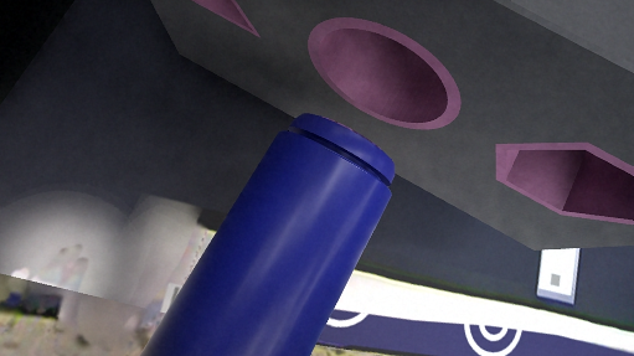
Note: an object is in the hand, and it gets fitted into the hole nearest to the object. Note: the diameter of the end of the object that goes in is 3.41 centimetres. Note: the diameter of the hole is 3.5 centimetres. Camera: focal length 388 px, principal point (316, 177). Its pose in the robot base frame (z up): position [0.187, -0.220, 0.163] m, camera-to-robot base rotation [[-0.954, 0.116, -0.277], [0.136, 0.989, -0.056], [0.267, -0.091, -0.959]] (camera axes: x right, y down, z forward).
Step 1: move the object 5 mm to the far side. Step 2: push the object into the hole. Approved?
Not yet. That move goes the wrong way. Tilt the object's rear end 8 degrees to the near side, pivoting on its leading end. Shift the object 5 mm to the near side. Then guide it straight in.
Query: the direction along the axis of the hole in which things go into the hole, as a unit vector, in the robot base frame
[-0.62, -0.78, 0.00]
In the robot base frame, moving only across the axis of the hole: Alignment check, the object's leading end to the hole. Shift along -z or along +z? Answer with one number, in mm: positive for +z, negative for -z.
+5
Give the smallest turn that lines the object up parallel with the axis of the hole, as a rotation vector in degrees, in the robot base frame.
[6, -5, -2]
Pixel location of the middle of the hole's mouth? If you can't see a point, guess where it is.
(379, 81)
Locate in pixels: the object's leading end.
(348, 139)
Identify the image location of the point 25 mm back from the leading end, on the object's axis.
(300, 225)
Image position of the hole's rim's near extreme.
(400, 43)
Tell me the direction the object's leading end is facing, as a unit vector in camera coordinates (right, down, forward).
[0.49, -0.87, 0.08]
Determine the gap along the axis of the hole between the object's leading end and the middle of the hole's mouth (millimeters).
15 mm
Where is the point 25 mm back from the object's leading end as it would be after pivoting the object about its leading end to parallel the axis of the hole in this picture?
(299, 224)
